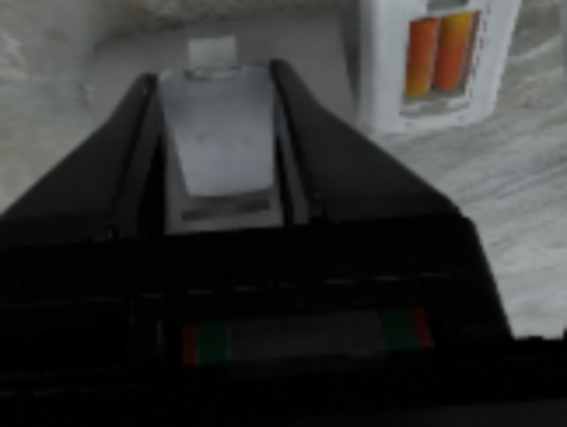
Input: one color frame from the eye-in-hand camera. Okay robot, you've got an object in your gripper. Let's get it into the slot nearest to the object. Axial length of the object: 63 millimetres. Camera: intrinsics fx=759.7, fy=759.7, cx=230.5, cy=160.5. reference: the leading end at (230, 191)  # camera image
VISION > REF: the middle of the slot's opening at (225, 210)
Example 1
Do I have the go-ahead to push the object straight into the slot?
No. Swing the object's rear end 5° to the left, pivoting on its leading end. Move the object 3.4 mm to the left and 4.0 mm nearer to the camera. Then guide it straight in.
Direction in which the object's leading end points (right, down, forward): [0.06, 0.48, 0.87]
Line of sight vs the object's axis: 27°
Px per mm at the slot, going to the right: 3.4
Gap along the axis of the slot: 2.5 mm
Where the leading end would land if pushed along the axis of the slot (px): (232, 194)
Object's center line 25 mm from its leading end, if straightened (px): (215, 149)
